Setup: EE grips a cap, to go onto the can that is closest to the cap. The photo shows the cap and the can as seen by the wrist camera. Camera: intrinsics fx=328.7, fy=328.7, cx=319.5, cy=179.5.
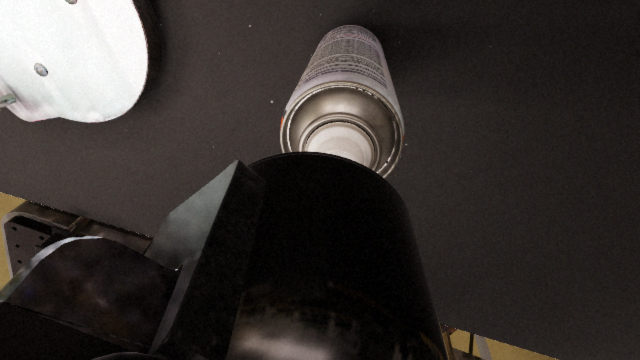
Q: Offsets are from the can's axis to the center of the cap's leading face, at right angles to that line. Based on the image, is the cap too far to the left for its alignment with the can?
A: Yes

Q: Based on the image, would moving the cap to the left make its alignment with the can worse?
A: Yes

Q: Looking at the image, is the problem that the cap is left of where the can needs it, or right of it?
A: It's left of it.

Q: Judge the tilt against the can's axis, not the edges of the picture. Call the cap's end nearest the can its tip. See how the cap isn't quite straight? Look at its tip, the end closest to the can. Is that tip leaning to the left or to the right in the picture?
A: Left

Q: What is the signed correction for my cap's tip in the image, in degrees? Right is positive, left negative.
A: 3°
